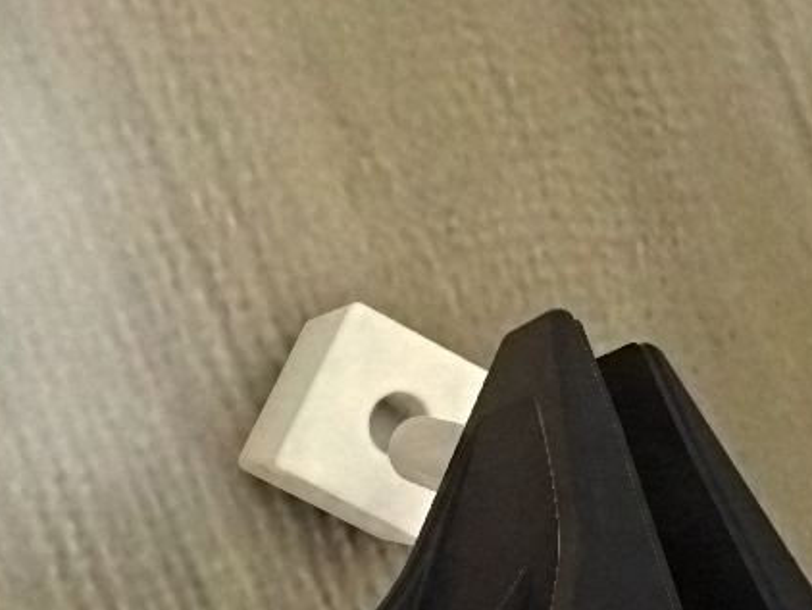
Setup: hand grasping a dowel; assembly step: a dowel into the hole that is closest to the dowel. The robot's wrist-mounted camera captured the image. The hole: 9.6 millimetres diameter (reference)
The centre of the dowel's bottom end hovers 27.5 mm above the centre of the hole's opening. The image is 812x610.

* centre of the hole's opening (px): [401, 424]
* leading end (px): [420, 449]
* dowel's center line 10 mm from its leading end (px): [444, 456]
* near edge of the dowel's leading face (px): [387, 450]
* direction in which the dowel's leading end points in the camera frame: [-0.36, -0.01, 0.93]
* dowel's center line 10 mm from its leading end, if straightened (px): [447, 448]
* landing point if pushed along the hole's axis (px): [357, 450]

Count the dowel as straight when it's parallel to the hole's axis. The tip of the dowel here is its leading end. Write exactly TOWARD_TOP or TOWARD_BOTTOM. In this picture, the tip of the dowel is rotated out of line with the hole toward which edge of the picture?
TOWARD_TOP

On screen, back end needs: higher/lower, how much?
Higher, 6°

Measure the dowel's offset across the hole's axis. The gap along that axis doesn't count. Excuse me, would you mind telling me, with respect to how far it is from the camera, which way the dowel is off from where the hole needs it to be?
Too near the camera

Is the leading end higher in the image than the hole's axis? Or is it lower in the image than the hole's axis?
lower

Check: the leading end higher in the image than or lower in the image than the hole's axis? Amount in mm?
3.6 mm lower

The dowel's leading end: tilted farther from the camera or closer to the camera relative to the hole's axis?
farther
